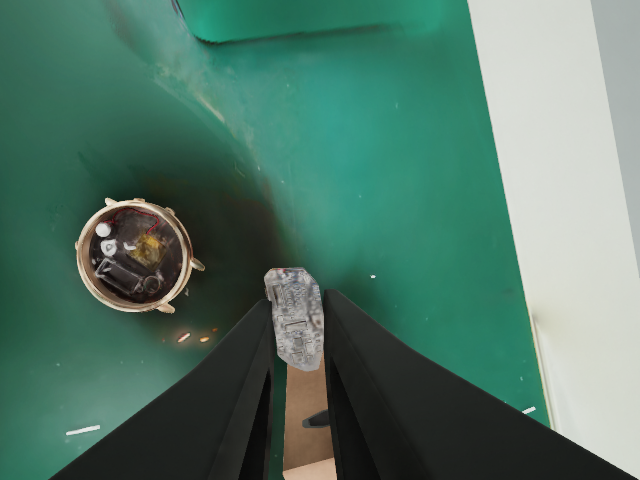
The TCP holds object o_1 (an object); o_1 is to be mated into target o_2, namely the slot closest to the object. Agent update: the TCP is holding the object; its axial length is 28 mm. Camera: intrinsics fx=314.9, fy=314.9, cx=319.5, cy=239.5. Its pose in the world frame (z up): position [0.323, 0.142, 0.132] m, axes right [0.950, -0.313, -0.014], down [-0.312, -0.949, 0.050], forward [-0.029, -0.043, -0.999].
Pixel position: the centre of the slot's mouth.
[336, 415]

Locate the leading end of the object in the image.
[309, 370]

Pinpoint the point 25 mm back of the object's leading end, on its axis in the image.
[289, 280]

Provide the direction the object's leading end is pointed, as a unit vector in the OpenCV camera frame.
[0.17, 0.93, 0.33]

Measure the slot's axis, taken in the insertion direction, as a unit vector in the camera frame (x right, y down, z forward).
[0.27, 0.90, 0.33]

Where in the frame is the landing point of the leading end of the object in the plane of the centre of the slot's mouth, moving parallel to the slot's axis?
[323, 407]

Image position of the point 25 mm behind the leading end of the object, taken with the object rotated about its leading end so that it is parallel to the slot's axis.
[277, 283]

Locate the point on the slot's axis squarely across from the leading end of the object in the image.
[322, 376]

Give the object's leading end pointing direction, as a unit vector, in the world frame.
[-0.14, -0.95, -0.28]

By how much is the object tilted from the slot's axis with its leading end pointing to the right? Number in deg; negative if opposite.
-6.0

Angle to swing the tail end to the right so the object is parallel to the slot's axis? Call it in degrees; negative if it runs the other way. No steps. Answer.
-6.0

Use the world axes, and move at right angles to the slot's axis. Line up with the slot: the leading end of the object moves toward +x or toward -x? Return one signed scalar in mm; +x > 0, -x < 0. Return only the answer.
3.0

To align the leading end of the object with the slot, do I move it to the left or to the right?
right

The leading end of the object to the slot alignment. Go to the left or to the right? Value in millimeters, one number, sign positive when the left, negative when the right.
-2.3

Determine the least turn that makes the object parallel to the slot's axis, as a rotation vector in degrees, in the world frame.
[0, -2, 6]

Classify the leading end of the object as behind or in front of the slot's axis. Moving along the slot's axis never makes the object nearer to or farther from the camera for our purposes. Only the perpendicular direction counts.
behind

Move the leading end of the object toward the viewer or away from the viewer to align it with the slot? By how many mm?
toward, 3.8 mm

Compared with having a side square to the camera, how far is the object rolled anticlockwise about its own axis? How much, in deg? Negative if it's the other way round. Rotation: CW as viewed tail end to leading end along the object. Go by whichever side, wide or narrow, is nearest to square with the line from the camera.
-6.9
